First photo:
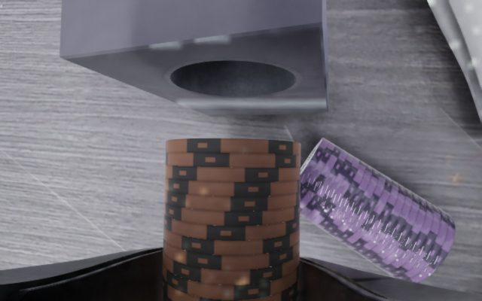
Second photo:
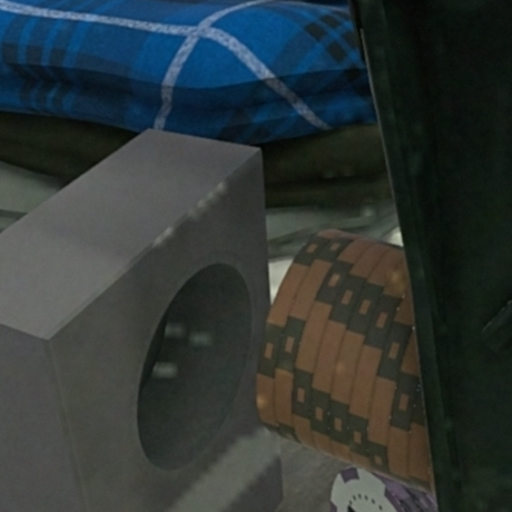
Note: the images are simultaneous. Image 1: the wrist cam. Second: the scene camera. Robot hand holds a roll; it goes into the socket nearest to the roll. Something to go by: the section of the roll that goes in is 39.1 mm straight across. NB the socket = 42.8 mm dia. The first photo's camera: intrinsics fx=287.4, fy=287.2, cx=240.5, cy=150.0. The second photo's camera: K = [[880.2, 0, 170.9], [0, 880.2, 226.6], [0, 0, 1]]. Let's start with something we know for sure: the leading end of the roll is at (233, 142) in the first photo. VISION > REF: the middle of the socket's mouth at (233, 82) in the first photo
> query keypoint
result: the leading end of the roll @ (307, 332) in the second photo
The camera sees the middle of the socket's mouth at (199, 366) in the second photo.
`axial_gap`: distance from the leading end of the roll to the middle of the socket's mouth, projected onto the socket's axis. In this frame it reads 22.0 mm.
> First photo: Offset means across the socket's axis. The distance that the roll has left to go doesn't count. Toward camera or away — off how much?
14 mm toward the camera.
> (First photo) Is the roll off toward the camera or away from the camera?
toward the camera
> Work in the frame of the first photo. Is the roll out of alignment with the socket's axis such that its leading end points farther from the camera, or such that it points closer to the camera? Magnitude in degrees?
Closer, 1°
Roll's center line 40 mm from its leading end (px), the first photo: (230, 279)
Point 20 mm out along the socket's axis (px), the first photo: (232, 139)
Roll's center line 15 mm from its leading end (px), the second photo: (385, 356)
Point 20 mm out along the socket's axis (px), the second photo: (288, 396)
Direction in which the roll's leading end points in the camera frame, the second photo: [-0.82, -0.22, 0.52]
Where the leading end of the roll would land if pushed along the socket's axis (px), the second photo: (206, 302)
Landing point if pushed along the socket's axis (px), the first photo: (234, 69)
